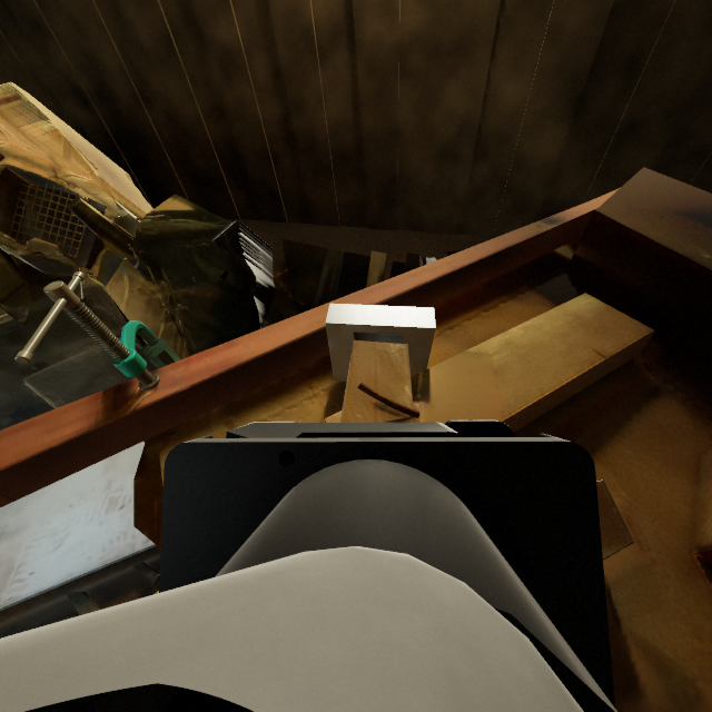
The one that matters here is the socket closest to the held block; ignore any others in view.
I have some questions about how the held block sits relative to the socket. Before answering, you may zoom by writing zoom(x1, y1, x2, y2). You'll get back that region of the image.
zoom(230, 250, 490, 510)
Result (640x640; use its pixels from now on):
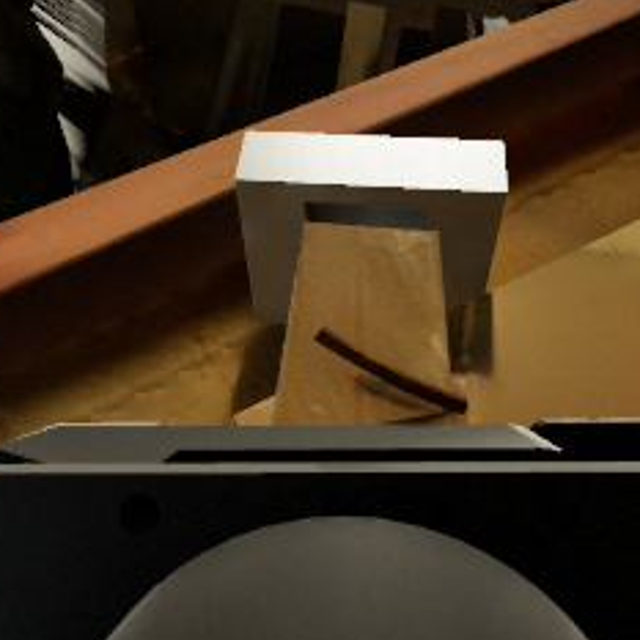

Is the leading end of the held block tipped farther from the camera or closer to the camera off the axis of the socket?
farther

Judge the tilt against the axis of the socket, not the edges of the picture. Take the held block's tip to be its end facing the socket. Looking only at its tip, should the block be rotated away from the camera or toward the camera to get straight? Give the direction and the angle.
Toward the camera, 13°

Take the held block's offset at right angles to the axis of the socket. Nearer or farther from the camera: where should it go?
farther

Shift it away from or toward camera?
Away

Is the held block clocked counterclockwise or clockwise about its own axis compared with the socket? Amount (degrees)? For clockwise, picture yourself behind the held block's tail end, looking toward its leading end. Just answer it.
2° clockwise

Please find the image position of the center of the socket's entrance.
(365, 234)

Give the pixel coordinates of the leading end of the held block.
(373, 264)

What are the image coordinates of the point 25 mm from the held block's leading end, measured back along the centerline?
(369, 312)

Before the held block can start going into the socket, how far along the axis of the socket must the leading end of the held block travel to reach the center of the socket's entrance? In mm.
37 mm

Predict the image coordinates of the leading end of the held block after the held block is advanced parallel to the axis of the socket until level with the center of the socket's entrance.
(378, 186)

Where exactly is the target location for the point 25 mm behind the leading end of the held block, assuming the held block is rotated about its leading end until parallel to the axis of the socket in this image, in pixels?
(369, 325)
